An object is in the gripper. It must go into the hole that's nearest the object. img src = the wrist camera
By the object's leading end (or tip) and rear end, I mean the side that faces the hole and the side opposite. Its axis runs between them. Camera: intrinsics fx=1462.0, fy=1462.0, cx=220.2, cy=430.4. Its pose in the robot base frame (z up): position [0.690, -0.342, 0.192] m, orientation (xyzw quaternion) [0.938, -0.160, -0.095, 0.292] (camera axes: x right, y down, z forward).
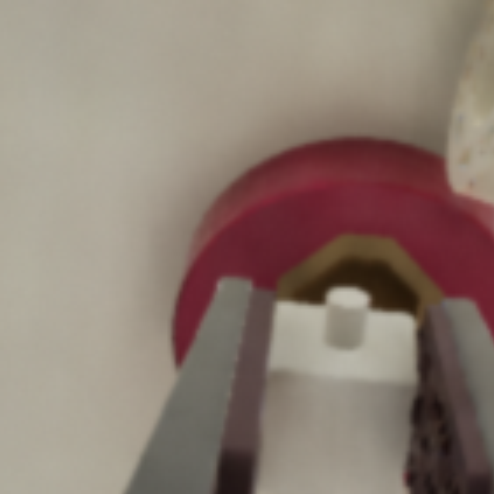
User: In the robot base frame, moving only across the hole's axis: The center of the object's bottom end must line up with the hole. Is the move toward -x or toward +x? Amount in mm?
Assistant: -x, 2.5 mm

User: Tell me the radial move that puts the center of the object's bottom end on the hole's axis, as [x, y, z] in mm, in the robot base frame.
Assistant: [-2.5, -13.4, 0.0]

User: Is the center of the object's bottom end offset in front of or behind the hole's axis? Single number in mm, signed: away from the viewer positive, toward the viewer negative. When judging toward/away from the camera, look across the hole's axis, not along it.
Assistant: -13.5

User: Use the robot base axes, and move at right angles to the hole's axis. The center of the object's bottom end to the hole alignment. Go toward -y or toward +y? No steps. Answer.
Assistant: -y

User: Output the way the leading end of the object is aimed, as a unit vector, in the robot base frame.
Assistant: [-0.02, -0.05, -1.00]

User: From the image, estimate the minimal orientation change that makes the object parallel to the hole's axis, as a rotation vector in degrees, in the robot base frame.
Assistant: [3, -1, 0]
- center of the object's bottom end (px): (336, 365)
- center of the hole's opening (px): (352, 348)
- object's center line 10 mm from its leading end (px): (335, 408)
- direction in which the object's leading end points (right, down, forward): [0.09, -0.54, 0.84]
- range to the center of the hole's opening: 21.0 cm
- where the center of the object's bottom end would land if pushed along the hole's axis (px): (340, 265)
